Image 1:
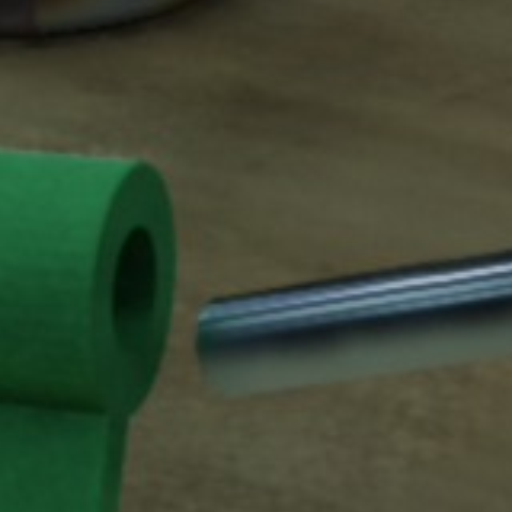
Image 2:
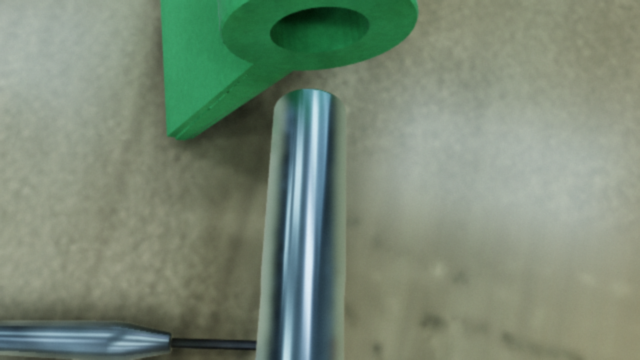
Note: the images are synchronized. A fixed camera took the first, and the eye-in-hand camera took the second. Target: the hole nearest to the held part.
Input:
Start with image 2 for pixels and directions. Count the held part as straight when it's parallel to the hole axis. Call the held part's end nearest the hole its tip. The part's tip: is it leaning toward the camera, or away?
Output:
away

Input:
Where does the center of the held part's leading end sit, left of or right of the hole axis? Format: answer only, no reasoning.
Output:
left

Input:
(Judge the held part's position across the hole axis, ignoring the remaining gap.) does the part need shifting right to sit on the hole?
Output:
yes

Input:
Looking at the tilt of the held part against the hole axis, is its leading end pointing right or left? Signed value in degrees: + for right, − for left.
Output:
6

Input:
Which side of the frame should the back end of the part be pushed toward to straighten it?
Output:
Right

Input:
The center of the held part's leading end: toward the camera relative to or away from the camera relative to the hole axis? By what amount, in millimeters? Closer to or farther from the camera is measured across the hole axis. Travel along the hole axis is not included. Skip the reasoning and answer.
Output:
4 mm away
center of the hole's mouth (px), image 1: (134, 290)
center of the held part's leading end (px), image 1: (220, 347)
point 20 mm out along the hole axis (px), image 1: (310, 308)
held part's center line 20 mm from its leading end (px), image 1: (382, 322)
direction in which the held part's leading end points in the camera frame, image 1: [-0.79, 0.17, 0.58]
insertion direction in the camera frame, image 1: [-0.93, -0.08, 0.37]
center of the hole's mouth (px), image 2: (319, 31)
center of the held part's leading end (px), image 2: (310, 110)
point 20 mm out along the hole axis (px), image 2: (334, 163)
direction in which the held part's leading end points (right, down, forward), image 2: [0.02, -0.84, 0.54]
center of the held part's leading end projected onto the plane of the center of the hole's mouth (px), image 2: (303, 46)
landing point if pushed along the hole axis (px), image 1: (130, 337)
